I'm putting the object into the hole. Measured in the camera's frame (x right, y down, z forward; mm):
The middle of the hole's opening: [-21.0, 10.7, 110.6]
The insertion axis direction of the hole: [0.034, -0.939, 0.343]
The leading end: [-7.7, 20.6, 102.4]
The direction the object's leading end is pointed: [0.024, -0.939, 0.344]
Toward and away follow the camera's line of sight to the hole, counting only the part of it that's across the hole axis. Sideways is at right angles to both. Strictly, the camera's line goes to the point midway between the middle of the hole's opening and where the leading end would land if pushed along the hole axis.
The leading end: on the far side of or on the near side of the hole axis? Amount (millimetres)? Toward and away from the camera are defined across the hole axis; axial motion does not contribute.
near side, 6.2 mm
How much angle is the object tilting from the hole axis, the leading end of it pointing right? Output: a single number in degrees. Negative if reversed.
-1
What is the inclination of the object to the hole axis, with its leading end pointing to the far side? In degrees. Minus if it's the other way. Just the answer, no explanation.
0
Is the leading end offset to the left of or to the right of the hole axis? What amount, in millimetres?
right, 12.9 mm
